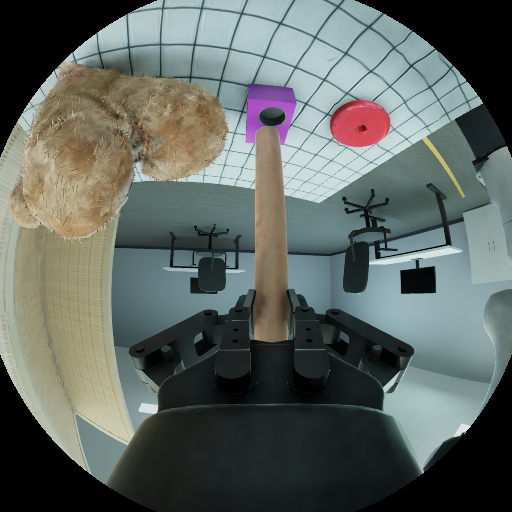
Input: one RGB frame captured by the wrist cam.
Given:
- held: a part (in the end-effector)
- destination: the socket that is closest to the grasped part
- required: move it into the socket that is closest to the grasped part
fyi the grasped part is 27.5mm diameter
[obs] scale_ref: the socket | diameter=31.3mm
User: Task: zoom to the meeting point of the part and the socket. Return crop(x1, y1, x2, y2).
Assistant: crop(180, 90, 320, 230)
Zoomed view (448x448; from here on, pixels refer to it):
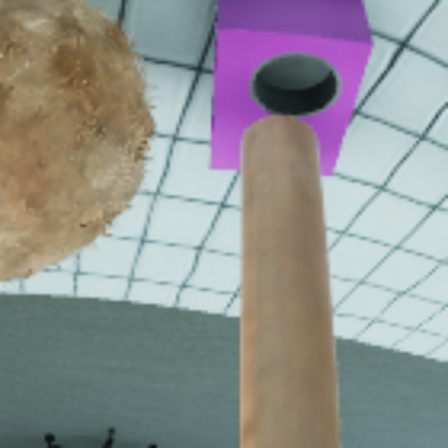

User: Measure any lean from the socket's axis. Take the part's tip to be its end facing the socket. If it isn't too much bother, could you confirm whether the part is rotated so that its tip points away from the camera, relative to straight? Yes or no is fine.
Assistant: Yes

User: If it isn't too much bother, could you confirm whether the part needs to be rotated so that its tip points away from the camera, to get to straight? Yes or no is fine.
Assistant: No

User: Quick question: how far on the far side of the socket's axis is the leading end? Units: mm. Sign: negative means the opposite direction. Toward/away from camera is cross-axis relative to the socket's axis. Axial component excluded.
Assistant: 7.3

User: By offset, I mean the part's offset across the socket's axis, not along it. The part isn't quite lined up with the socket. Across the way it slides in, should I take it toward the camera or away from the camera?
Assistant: toward

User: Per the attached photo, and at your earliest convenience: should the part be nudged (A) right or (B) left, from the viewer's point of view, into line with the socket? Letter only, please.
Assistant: A

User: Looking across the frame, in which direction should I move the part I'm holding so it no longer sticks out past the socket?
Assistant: To the right.
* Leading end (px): (279, 140)
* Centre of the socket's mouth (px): (295, 86)
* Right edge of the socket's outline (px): (337, 85)
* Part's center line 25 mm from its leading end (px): (281, 187)
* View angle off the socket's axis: 39.7°
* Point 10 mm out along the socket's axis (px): (296, 102)
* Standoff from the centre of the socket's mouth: 23.6 mm
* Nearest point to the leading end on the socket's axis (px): (298, 126)
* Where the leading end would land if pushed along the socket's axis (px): (277, 100)
